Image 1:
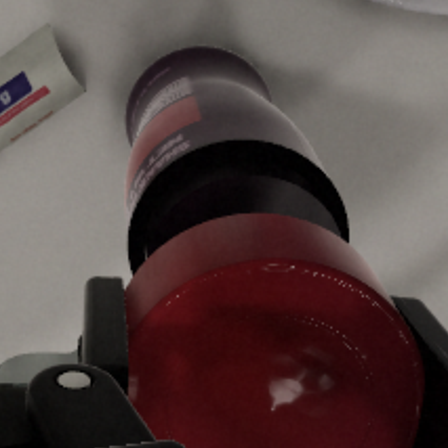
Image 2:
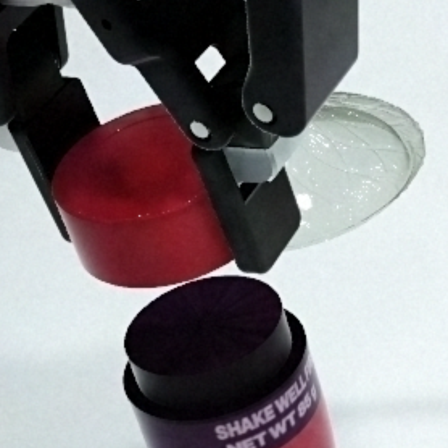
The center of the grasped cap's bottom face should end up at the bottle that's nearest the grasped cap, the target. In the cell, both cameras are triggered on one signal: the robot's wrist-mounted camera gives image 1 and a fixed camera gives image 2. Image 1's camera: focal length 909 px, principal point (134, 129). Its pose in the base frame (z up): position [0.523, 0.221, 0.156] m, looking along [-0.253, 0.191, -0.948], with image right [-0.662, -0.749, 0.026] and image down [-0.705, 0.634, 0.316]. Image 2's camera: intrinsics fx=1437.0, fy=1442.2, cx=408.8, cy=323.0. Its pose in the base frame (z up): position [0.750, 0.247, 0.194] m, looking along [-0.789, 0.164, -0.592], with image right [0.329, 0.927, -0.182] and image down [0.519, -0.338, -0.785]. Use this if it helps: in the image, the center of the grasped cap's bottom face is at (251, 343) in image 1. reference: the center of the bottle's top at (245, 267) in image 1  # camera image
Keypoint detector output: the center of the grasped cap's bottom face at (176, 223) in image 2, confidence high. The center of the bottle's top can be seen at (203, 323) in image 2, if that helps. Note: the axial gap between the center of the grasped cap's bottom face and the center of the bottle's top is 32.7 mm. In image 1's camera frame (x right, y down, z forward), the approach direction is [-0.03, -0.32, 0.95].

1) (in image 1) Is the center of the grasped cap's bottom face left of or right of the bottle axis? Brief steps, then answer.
Leading end at (251, 343), bottle at (245, 267)
Gap along the axis ≈ 32.7 mm
Pushed straight on, it lands at (228, 260)
Its miss has a component of 14.2 px left
Scale that way ≈ 4.76 px/mm
Offset = 14.2 / 4.76 = 3.0 mm
Final answer: Left
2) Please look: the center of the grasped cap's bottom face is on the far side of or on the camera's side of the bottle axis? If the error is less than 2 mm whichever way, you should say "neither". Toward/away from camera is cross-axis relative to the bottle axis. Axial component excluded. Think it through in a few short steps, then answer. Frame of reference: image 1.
Image 1: leading end at (251, 343), bottle at (245, 267)
Image 2: leading end at (176, 223), bottle at (203, 323)
Let g be the gap along the axis, d the offset away from image 1's camera, and s the offset to the right in image 1
s ≈ -3.0 mm
In image 1 it looks 13.0 mm out along the axis: 0.47 g + 0.88 d + 0.01 s = 13.0
In image 2 it looks 25.0 mm out along the axis: 0.83 g + 0.52 d + 0.22 s = 25.0
Solving: g = 32.5 mm, d = -2.6 mm
Final answer: Camera's side
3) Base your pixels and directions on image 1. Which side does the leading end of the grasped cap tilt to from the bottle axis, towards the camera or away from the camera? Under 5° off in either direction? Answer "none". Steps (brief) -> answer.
If it were straight, the grasped cap would be seen about 33° from end-on
It's seen about 30° from end-on
Its rear end leans 33 - 30 = 3° towards the camera, so its leading end points away from the camera
Final answer: none
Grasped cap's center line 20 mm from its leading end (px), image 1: (269, 406)
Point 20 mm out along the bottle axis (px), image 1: (260, 315)
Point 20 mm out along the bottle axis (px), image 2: (181, 260)
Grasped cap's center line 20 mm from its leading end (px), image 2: (151, 155)
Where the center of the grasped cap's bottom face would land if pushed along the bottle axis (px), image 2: (211, 329)
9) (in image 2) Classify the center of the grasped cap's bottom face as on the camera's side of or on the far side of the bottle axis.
Camera's side
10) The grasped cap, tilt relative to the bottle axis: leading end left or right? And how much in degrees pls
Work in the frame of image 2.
Right, 1°
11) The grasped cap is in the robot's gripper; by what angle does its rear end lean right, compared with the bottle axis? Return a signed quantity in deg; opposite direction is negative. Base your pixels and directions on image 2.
-1
